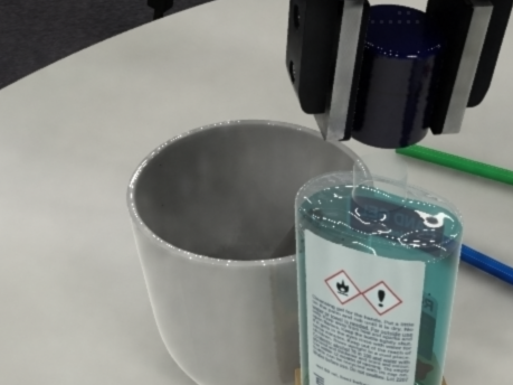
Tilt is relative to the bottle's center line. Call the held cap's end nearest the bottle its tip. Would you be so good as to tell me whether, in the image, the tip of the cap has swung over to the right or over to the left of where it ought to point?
It has swung 5.1° over to the left.

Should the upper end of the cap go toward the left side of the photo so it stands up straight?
Yes

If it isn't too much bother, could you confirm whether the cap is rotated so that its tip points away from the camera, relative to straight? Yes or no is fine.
Yes

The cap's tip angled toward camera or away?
away
